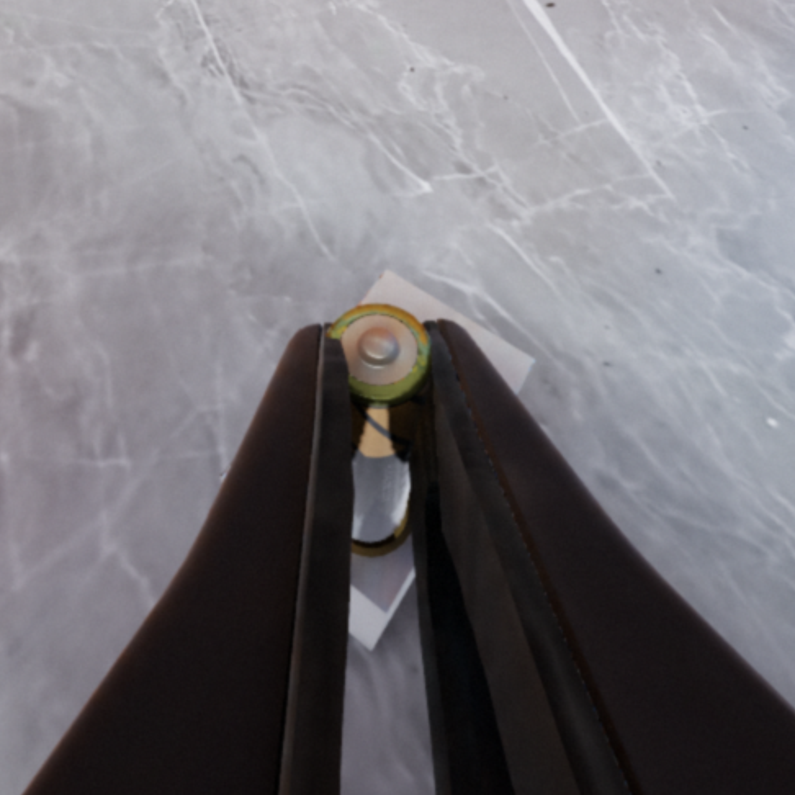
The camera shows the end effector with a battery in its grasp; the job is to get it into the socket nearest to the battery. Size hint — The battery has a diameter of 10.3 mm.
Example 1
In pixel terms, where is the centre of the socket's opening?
[370, 505]
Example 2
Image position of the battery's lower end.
[368, 503]
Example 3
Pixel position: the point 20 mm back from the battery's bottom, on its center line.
[372, 446]
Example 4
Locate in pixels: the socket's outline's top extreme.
[369, 465]
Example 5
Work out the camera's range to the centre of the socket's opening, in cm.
10.7 cm
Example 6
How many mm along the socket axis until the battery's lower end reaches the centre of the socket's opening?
Unclear when looking along the axis: about 0 to 7 mm. A side view would help.
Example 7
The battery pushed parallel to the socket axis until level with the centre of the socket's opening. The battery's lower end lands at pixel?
[368, 507]
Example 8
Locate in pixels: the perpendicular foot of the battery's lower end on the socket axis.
[370, 500]
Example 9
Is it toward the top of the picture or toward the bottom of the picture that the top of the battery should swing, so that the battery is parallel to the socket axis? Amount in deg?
3.8° down
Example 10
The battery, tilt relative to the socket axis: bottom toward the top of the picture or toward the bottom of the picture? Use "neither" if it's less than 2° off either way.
Down
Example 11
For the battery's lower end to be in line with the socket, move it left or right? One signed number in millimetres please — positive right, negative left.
0
